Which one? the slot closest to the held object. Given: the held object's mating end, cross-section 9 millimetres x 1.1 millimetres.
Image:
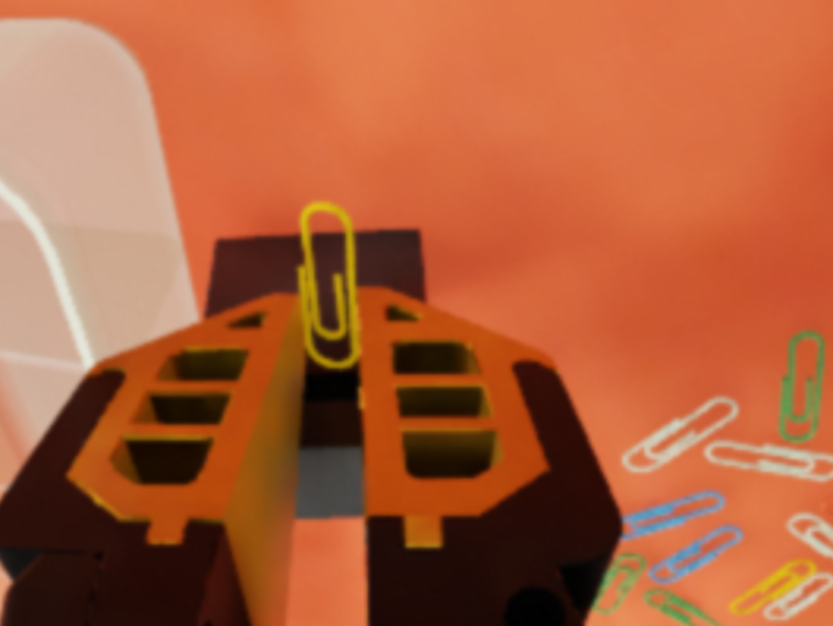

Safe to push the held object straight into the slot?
Not yet. Turn the held object 15° counterclockwise, as seen from its back end. Then slide it straight in.

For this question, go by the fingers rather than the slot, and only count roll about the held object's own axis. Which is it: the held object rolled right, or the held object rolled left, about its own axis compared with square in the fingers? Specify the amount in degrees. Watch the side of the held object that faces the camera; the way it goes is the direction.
left, 13°
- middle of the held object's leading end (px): [333, 367]
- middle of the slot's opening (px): [334, 386]
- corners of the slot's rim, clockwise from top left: [293, 374], [376, 370], [377, 399], [292, 402]
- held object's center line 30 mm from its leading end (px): [320, 228]
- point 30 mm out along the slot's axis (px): [320, 251]
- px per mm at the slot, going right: 5.9
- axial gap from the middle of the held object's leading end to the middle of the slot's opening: 4.0 mm
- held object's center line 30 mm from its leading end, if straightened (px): [318, 226]
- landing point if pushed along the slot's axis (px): [335, 383]
